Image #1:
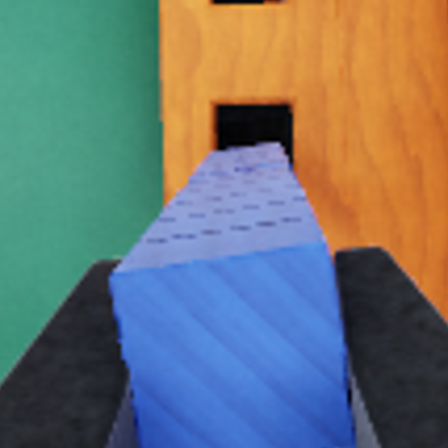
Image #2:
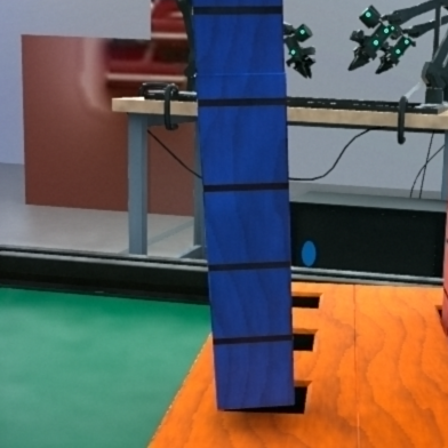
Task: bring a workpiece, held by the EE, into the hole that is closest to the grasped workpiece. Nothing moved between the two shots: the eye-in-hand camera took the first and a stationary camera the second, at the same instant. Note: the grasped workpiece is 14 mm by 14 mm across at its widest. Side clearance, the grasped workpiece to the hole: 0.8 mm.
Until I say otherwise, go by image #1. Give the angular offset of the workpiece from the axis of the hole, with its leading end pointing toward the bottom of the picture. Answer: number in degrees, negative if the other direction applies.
-11
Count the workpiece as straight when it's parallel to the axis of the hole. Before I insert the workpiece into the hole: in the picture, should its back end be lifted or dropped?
Lifted
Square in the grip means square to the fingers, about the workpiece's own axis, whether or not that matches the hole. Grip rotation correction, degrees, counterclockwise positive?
-6°
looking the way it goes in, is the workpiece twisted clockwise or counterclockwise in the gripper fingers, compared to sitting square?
counterclockwise
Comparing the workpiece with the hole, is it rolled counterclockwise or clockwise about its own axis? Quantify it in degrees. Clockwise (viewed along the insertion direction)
7° counterclockwise
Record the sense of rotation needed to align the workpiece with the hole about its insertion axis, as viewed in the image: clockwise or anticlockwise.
clockwise
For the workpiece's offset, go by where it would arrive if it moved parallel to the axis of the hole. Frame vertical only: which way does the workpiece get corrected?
Toward the top
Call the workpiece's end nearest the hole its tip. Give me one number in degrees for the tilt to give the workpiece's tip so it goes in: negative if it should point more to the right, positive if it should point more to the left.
+2°
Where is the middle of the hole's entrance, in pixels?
(254, 141)
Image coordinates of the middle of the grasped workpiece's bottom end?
(249, 183)
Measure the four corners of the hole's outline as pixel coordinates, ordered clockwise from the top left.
(211, 101), (294, 98), (298, 181), (214, 184)
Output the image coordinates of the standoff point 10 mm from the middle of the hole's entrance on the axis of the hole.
(256, 134)
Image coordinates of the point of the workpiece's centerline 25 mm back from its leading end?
(248, 195)
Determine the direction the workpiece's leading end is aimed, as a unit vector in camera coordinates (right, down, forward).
[0.03, 0.10, 0.99]
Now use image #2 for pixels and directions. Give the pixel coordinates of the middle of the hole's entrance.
(267, 395)
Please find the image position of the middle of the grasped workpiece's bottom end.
(255, 387)
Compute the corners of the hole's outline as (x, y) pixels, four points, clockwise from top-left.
(232, 378), (310, 381), (306, 413), (220, 410)
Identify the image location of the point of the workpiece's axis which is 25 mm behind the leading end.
(250, 266)
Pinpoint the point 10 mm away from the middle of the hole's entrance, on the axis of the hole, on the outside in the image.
(268, 347)
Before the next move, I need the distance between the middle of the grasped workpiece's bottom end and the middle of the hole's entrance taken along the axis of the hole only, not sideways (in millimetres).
5.0
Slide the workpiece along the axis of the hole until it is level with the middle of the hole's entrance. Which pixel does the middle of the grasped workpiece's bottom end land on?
(255, 412)
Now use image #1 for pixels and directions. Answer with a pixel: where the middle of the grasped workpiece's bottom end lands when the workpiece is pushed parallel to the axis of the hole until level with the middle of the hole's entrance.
(249, 186)
